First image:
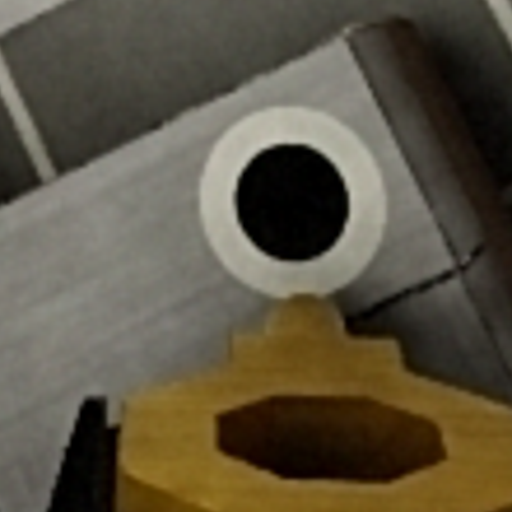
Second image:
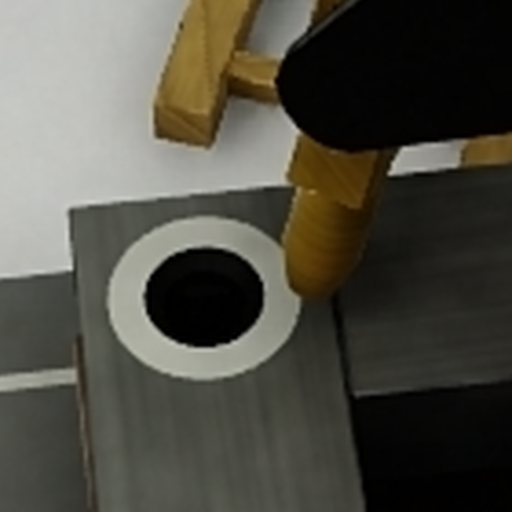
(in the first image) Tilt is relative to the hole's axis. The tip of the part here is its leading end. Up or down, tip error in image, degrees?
Up 7°
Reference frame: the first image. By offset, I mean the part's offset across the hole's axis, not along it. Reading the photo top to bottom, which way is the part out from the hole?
Toward the bottom
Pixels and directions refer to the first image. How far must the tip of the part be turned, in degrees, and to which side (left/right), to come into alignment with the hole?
16 degrees, right
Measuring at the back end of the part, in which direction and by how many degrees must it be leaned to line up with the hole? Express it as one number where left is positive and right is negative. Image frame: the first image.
+16°
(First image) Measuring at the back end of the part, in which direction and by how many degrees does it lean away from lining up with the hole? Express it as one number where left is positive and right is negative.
-16°
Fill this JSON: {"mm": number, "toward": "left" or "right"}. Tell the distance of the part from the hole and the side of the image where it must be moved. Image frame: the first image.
{"mm": 1.6, "toward": "left"}
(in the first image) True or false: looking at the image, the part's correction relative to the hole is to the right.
False
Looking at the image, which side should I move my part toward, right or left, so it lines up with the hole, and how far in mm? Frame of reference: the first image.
Left, 1.6 mm
